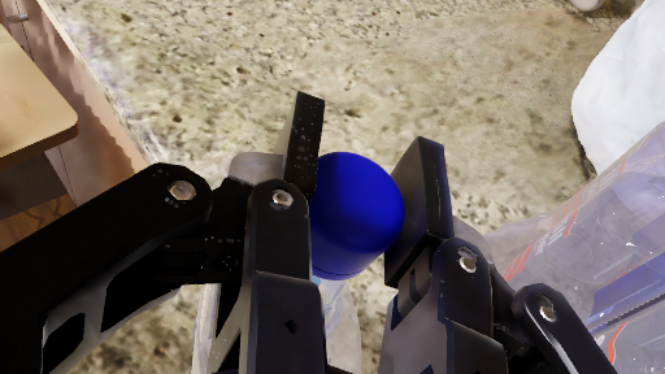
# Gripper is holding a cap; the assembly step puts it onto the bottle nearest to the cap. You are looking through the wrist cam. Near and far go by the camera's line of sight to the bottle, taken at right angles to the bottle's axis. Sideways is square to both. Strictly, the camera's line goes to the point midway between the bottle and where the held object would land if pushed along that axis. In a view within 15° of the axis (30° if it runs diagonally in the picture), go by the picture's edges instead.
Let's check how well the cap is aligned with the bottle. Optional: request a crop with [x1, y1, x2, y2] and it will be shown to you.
[200, 120, 410, 330]
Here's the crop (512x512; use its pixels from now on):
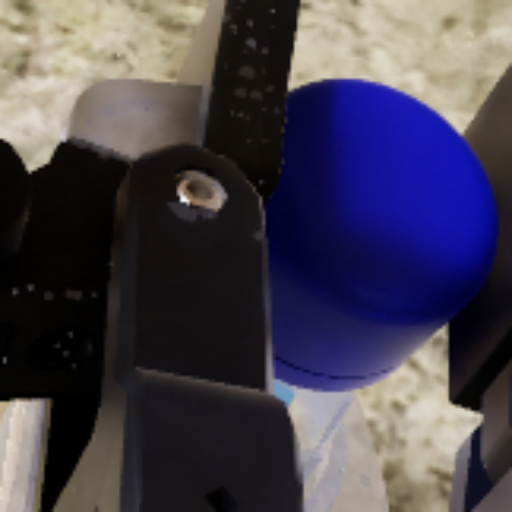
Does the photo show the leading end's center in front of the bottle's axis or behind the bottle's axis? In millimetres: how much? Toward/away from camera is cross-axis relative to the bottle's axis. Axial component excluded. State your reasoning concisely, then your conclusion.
Leading end at (310, 273), bottle at (264, 383)
Gap along the axis ≈ 25.6 mm
Pushed straight on, it lands at (263, 366)
Its miss has a component of 15.0 px away from the viewer
Scale that way ≈ 6.96 px/mm
Offset = 15.0 / 6.96 = 2.2 mm
So: 2.2 mm behind
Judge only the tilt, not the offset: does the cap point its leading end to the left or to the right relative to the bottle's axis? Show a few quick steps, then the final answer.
Leading end at (310, 273)
20 mm back along its center line: (384, 183)
If it were straight, that would be at (357, 179)
The difference has a component of 25.6 px to the right
At about 9.84 px/mm, that's 25.6 / 9.84 = 2.6 mm
Its rear end leans asin(2.6 / 20) = 7° that way, so its leading end points to the left
So: Left
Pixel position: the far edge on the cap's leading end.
(354, 185)
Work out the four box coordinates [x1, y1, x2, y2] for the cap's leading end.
[188, 165, 425, 393]
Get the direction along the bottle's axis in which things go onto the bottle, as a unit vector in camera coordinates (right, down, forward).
[-0.24, 0.54, 0.80]
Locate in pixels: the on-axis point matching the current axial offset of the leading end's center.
(311, 292)
